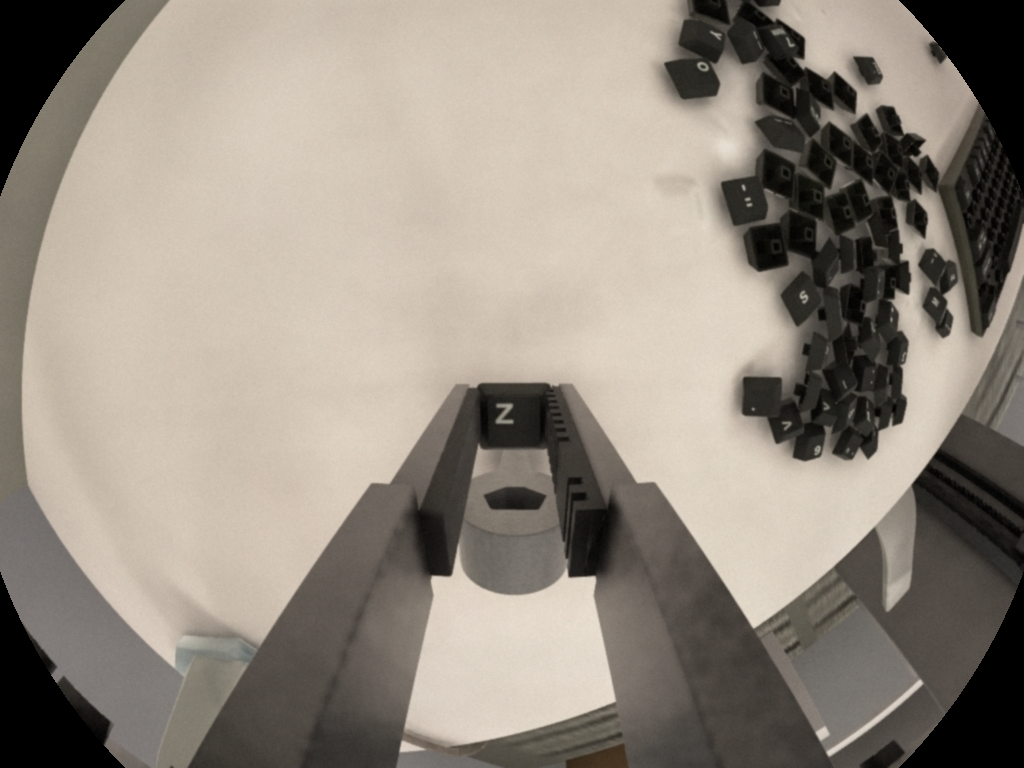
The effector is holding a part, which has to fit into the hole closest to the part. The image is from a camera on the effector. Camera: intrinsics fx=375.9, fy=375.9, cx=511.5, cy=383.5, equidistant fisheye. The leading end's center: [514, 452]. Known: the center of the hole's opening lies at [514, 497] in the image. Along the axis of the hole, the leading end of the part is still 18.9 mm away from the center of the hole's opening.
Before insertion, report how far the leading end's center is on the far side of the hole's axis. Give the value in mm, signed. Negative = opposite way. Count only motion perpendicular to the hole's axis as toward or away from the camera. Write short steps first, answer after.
Leading end at [514, 452], hole at [514, 497]
Gap along the axis ≈ 18.9 mm
Pushed straight in, it lands at [513, 510]
Its miss has a component of 12.9 px toward the camera
Scale that way ≈ 1.94 px/mm
Offset = 12.9 / 1.94 = 6.6 mm
=> -6.6
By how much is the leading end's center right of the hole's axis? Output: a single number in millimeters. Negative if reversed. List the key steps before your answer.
Leading end at [514, 452], hole at [514, 497]
Gap along the axis ≈ 18.9 mm
Pushed straight in, it lands at [513, 510]
Its miss has a component of 1.0 px left
Scale that way ≈ 3.44 px/mm
Offset = 1.0 / 3.44 = 0.3 mm
=> -0.3
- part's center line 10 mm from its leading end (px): [514, 416]
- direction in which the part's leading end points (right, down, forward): [0.01, 0.96, 0.29]
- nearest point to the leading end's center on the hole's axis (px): [515, 441]
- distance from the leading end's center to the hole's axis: 6.7 mm
